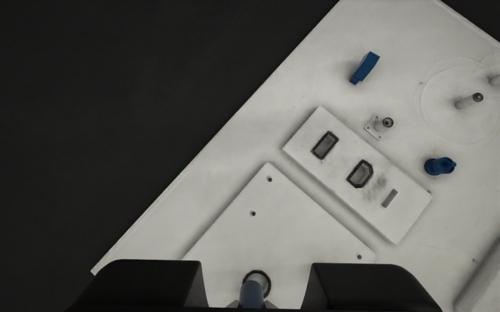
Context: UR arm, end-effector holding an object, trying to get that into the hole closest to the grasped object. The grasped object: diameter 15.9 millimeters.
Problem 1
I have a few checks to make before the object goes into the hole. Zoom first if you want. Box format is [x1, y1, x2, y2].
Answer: [200, 212, 300, 312]
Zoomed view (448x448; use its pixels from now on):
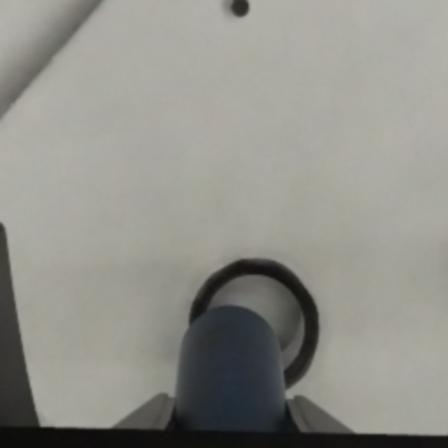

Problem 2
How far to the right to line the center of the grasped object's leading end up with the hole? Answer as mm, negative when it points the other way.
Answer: +4.1

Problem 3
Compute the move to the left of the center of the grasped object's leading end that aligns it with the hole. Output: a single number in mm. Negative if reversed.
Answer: -4.1

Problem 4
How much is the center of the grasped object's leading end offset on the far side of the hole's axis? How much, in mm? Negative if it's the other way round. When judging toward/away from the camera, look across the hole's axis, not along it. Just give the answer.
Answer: -1.0

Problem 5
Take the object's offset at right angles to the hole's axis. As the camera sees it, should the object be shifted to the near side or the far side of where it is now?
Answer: the far side

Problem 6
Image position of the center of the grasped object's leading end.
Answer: (230,358)

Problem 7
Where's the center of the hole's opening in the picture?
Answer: (254,328)

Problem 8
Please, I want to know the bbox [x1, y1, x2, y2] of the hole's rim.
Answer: [203, 275, 304, 382]

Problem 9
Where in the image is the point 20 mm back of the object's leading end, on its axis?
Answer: (230,422)

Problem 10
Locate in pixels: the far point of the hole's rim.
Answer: (257,383)

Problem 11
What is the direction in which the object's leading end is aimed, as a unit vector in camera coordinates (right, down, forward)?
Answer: [0.00, 0.13, 0.99]

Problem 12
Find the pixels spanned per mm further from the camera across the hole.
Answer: 6.4

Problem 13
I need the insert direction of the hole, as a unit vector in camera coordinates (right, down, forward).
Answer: [0.00, 0.15, 0.99]

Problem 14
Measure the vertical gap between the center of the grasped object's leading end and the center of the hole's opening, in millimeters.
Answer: 13.9 mm

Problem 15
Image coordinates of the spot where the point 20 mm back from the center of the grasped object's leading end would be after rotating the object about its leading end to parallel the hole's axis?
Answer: (231,419)

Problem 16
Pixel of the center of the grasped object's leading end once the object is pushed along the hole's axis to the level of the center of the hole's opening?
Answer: (229,323)
